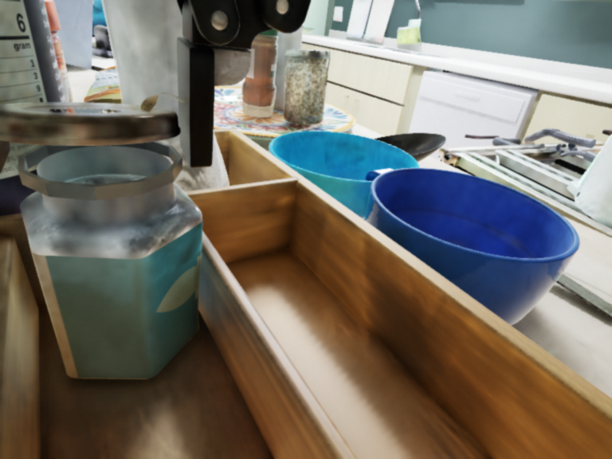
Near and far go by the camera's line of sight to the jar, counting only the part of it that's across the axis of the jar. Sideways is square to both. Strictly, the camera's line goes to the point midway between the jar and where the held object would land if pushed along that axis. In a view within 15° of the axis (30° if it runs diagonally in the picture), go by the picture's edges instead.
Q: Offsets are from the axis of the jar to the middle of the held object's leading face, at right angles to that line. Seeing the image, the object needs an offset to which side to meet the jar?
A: The right

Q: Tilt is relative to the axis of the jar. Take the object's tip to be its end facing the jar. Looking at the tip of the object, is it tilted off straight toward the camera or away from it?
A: Toward

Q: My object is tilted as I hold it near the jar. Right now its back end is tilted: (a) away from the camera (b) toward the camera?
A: a

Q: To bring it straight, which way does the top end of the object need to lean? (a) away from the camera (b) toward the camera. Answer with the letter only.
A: b

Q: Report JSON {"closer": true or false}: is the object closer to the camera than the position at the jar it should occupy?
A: {"closer": false}

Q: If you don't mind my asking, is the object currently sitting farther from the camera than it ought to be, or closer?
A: farther
